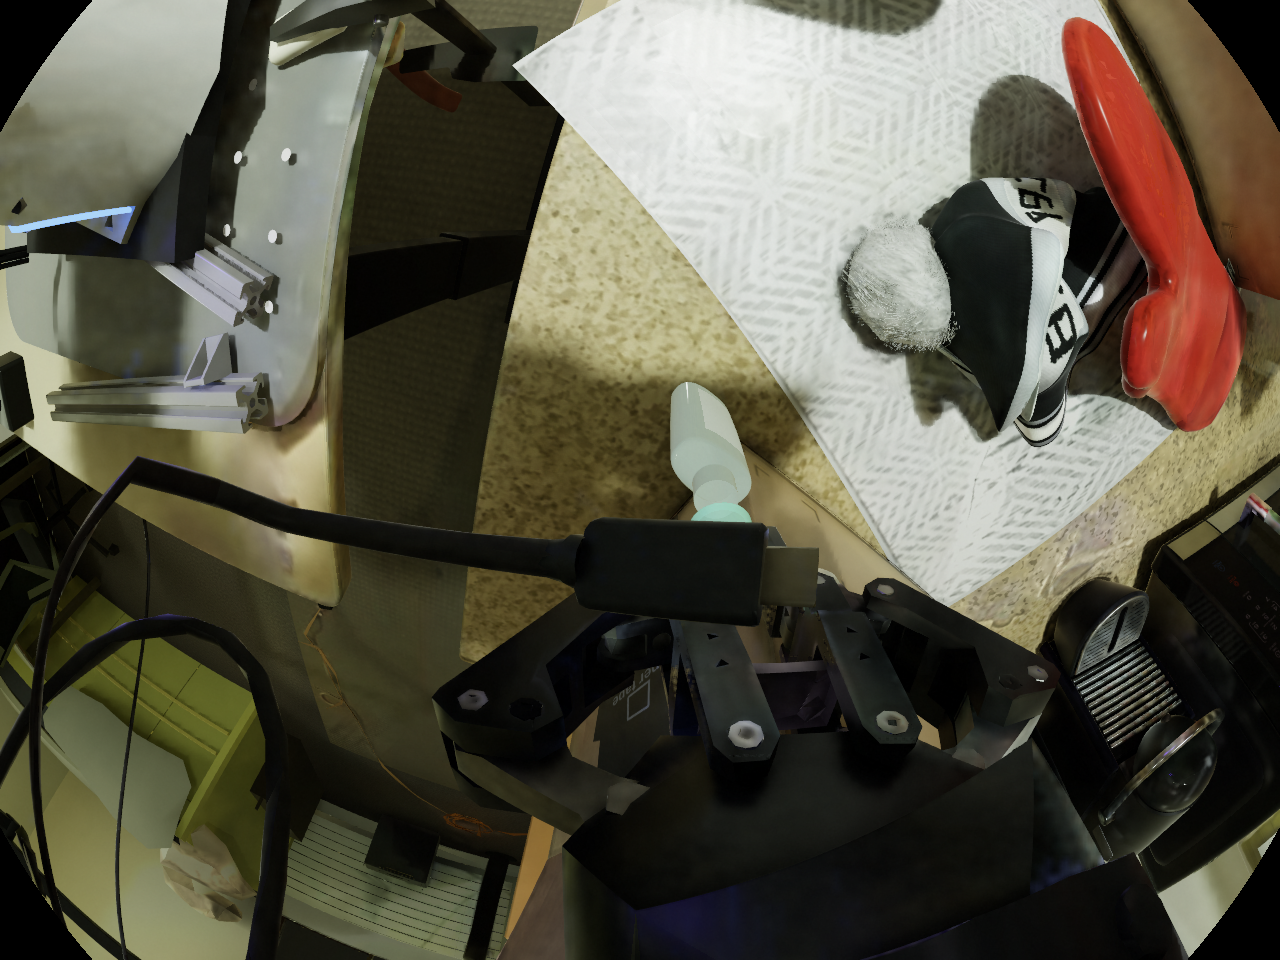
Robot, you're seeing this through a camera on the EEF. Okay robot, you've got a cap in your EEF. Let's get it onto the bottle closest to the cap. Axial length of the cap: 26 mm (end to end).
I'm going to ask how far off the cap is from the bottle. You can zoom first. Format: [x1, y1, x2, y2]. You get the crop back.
[650, 460, 780, 590]
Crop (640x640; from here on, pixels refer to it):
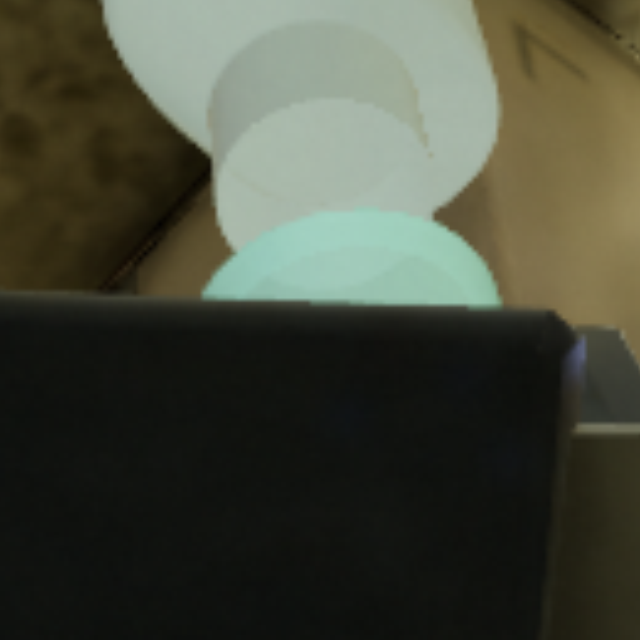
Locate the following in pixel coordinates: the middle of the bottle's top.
(326, 195)
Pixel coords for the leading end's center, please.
(346, 324)
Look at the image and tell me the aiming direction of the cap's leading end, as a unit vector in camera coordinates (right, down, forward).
[0.01, -0.61, 0.80]
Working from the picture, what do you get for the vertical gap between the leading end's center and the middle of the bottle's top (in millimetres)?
17.8
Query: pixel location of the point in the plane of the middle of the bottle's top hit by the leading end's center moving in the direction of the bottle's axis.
(327, 198)
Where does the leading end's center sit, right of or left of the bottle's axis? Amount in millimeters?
0.0 mm
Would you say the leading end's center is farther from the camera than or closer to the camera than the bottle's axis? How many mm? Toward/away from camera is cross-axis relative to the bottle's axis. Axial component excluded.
0.2 mm farther
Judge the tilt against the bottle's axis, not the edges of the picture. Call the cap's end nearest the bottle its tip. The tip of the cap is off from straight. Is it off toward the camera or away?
toward
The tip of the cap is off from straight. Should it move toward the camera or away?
away
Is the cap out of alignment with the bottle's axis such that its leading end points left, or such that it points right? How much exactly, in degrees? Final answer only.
1 degree left
